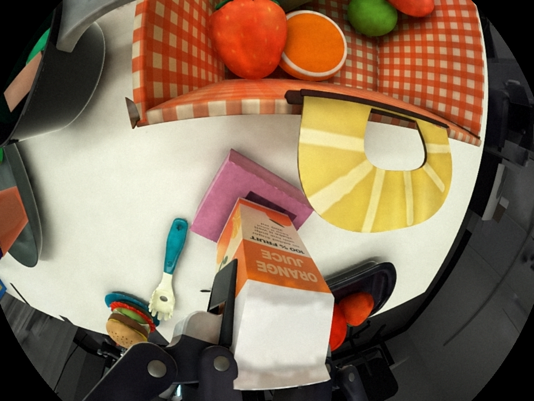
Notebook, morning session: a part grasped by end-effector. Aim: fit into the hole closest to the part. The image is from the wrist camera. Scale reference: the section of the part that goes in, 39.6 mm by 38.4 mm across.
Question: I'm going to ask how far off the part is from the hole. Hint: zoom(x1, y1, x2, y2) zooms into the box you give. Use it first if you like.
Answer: zoom(100, 81, 420, 401)
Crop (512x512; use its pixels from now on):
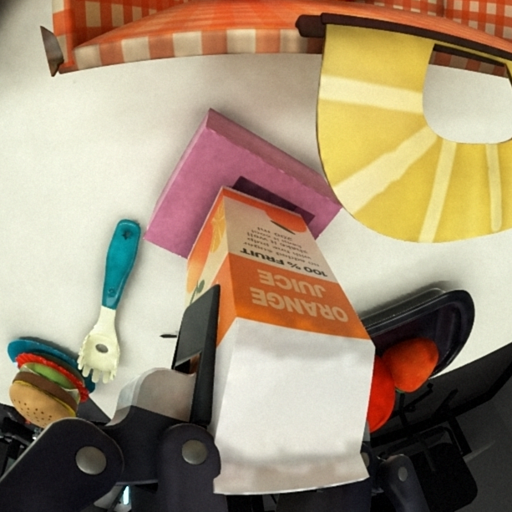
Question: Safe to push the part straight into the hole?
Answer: Not yet. Swing the part's back end 3 degrees to the left and 4 degrees away from the viewer, pivoting on its leading end. Roll it 7 degrees clockwise, as seen from its back end. Shift the part 5.0 mm to the right. Then slide it straight in.
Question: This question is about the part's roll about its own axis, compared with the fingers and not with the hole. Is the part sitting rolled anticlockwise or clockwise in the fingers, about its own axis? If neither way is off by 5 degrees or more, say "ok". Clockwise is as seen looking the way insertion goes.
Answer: anticlockwise
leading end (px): [243, 237]
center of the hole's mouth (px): [253, 231]
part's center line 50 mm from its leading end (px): [260, 317]
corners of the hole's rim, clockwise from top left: [239, 174], [315, 215], [265, 276], [193, 245]
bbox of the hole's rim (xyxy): [193, 174, 315, 276]
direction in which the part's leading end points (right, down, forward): [-0.17, -0.38, 0.91]
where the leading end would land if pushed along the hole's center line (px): [242, 233]
